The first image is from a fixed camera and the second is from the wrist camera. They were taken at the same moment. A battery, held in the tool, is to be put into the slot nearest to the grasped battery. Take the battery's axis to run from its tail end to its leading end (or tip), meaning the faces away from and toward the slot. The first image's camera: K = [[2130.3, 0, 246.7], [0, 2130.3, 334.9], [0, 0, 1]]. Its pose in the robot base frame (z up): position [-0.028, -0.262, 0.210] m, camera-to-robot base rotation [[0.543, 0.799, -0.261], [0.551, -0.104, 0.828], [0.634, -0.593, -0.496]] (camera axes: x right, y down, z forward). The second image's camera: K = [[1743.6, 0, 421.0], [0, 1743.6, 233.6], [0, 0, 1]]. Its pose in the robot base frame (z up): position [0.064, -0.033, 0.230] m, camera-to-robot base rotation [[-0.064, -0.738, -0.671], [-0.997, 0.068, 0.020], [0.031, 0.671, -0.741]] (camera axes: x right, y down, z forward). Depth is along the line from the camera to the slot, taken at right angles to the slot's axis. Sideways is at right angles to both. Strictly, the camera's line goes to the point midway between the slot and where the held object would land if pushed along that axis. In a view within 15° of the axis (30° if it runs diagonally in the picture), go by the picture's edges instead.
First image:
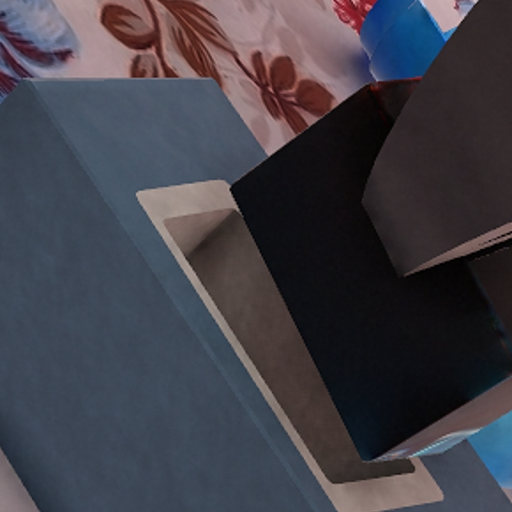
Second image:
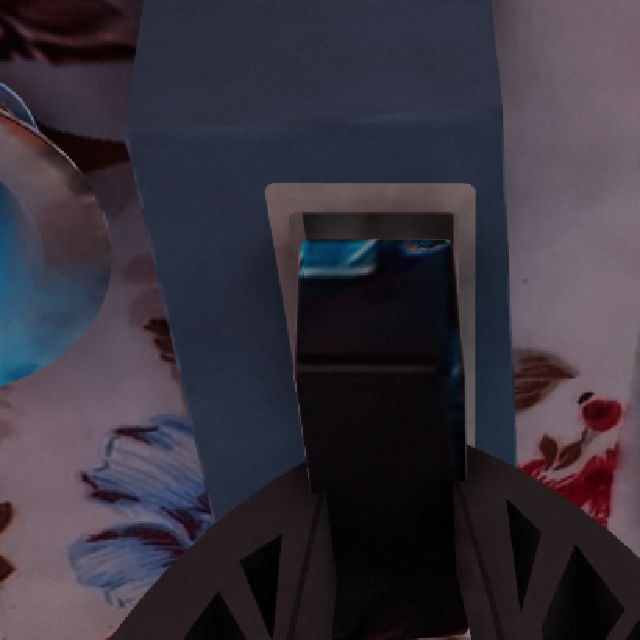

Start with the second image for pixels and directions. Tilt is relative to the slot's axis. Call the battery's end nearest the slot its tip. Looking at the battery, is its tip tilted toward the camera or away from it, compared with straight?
away

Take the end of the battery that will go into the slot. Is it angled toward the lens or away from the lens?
Away from the lens

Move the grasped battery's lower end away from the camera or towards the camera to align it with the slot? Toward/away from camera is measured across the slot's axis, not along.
away

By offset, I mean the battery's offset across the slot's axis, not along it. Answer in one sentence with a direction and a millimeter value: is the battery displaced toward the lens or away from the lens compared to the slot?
It is displaced 1.7 mm toward the lens.

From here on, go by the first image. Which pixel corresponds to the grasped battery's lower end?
[327, 321]

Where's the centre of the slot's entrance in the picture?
[284, 344]

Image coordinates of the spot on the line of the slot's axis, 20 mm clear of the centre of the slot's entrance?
[384, 253]

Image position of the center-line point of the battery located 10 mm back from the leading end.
[383, 284]

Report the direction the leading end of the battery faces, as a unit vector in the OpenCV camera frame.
[-0.70, 0.47, 0.54]

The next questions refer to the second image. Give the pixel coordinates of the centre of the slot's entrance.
[386, 338]

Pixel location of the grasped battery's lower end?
[389, 371]

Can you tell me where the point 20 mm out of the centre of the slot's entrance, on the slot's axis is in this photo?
[389, 455]

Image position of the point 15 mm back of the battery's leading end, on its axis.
[391, 450]

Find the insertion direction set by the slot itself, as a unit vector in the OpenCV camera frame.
[-0.03, -0.67, 0.74]

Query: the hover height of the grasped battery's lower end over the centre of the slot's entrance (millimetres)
7.6

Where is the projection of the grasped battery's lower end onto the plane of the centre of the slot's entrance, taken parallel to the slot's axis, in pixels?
[388, 328]

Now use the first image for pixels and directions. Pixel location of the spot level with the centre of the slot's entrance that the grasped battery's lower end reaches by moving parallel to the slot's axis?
[290, 355]
